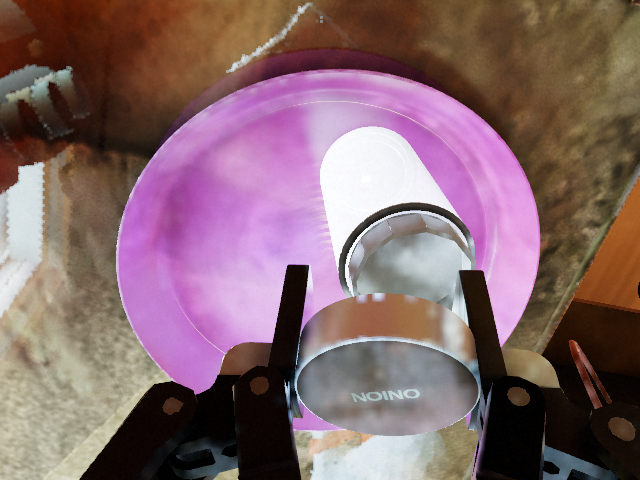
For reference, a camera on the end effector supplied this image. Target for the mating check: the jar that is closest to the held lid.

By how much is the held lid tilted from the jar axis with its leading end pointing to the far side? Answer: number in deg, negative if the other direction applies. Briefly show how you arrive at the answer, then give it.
Leading end at [385, 349]
10 mm back along its center line: [385, 384]
If it were straight, that would be at [393, 377]
The difference has a component of 6.2 px to the far side
At about 3.15 px/mm, that's 6.2 / 3.15 = 2.0 mm
Its rear end leans asin(2.0 / 10) = 12° that way, so its leading end points to the near side
Answer: -12

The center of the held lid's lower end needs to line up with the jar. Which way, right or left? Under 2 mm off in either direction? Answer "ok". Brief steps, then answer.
Leading end at [385, 349], jar at [414, 284]
Gap along the axis ≈ 26.7 mm
Pushed straight on, it lands at [369, 289]
Its miss has a component of 44.3 px left
Scale that way ≈ 3.41 px/mm
Offset = 44.3 / 3.41 = 13.0 mm
Answer: right

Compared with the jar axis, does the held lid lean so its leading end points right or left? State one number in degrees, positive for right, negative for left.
14

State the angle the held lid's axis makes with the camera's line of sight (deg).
55 degrees

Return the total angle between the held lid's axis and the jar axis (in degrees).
18 degrees
